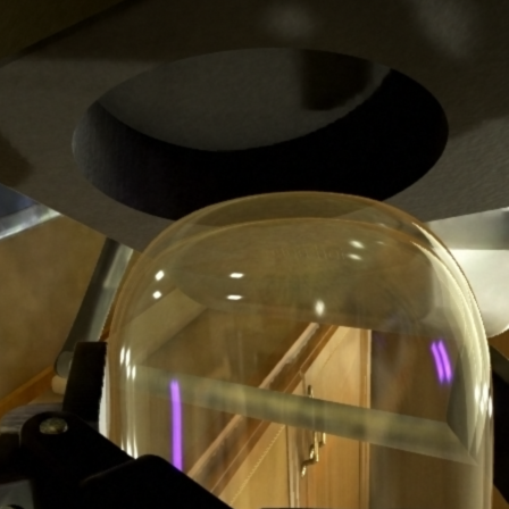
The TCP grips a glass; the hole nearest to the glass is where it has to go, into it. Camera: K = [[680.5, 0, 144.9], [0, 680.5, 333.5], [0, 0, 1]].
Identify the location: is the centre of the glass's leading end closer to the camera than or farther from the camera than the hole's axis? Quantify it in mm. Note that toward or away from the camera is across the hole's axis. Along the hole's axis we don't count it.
farther, 6 mm
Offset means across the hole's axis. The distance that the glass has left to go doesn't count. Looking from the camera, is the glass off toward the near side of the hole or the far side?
Far side
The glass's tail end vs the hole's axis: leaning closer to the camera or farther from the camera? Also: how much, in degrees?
farther, 2.8 deg
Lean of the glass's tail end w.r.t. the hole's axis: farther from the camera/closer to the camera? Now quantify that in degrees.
farther, 2.8 deg
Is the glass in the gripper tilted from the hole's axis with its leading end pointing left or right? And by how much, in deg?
left, 1.1 deg
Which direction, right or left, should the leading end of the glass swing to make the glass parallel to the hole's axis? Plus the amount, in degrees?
right, 1.1 deg
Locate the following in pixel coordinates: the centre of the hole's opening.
(252, 160)
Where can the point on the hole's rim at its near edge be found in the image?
(247, 48)
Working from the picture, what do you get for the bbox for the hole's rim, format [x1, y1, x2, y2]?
[72, 47, 447, 227]
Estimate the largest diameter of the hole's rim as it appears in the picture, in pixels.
375 px
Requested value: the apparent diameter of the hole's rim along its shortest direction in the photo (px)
178 px
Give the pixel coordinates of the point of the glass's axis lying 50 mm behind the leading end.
(289, 439)
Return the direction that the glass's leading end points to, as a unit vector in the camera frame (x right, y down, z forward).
[0.01, -0.98, 0.17]
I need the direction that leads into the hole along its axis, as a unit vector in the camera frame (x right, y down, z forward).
[0.04, -0.98, 0.22]
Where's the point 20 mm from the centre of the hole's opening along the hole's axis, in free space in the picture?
(251, 240)
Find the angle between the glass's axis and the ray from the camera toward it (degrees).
71.3 deg
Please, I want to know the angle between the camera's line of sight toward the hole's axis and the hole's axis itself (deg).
63.1 deg
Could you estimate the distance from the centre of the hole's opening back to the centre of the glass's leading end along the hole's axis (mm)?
14 mm
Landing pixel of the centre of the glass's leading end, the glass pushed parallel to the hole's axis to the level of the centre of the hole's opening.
(283, 171)
